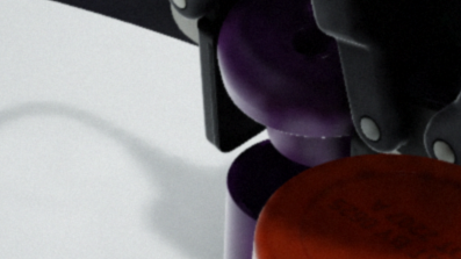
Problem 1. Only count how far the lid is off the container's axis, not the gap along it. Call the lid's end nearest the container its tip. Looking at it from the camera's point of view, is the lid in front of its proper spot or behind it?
behind

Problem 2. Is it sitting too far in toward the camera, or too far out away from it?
Too far out away from it

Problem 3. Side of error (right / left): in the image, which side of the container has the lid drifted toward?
Right

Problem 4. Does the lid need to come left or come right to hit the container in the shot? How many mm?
Left, 1.5 mm

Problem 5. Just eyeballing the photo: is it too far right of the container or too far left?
It's too far right.

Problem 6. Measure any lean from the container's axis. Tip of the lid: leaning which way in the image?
Right

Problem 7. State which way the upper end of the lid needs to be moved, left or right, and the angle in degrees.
Right, 6.1 degrees

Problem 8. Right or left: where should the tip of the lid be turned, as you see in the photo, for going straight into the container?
left

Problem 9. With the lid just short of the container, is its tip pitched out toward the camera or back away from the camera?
Back away from the camera

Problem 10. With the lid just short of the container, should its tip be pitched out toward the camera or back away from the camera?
Out toward the camera

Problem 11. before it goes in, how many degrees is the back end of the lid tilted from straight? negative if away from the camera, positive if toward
+13.1°
